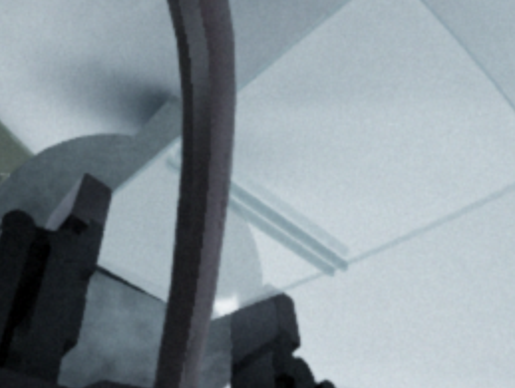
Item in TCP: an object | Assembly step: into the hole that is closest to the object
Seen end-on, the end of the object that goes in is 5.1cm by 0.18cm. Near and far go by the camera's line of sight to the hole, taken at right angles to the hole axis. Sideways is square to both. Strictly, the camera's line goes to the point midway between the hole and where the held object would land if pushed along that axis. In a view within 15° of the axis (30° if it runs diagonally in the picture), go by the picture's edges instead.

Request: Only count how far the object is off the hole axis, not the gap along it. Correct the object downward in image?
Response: No
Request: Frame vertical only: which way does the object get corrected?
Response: Toward the top
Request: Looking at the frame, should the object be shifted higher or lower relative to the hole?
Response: Higher
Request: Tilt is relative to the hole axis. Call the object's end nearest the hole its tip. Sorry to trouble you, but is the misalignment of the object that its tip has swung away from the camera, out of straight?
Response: No
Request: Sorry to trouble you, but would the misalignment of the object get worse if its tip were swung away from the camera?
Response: No
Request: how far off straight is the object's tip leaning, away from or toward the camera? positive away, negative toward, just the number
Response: -16°
